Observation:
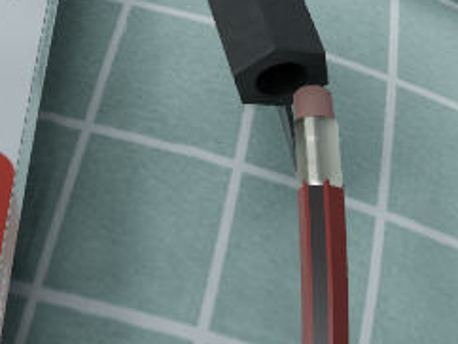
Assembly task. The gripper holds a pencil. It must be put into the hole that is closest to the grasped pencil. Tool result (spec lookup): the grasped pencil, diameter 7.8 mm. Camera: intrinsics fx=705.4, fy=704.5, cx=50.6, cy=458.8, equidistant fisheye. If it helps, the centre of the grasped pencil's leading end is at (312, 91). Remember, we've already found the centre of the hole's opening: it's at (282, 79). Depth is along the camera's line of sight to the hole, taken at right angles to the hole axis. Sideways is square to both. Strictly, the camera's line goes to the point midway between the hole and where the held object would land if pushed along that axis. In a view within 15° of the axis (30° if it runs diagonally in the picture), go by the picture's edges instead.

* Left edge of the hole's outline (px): (255, 87)
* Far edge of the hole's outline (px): (288, 94)
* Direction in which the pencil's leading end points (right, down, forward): [-0.01, -0.99, -0.12]
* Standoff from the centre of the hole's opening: 3.6 mm
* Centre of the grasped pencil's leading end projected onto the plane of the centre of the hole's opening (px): (306, 74)
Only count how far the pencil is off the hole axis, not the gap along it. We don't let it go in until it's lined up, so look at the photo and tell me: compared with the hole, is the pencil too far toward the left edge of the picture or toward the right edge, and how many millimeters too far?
Toward the right edge, 4.3 mm
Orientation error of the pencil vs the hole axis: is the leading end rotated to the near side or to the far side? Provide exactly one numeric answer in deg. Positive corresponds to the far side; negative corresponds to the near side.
-9
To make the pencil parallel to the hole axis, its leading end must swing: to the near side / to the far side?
Far side
